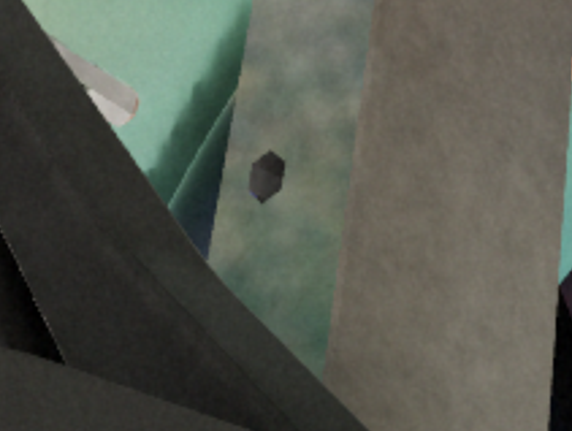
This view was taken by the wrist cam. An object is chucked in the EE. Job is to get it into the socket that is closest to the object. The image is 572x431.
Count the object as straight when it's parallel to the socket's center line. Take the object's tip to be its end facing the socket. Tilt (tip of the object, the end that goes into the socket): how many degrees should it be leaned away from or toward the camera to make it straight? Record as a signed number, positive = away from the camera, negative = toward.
7°
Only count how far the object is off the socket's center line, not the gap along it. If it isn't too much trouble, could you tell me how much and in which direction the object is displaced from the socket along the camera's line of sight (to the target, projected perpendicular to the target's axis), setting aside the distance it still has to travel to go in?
2.4 mm away from the camera
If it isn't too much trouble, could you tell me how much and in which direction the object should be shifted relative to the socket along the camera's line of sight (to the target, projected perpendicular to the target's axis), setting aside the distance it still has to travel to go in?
2.4 mm toward the camera
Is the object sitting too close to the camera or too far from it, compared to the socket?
Too far
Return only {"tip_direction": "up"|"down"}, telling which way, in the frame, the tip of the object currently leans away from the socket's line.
{"tip_direction": "down"}
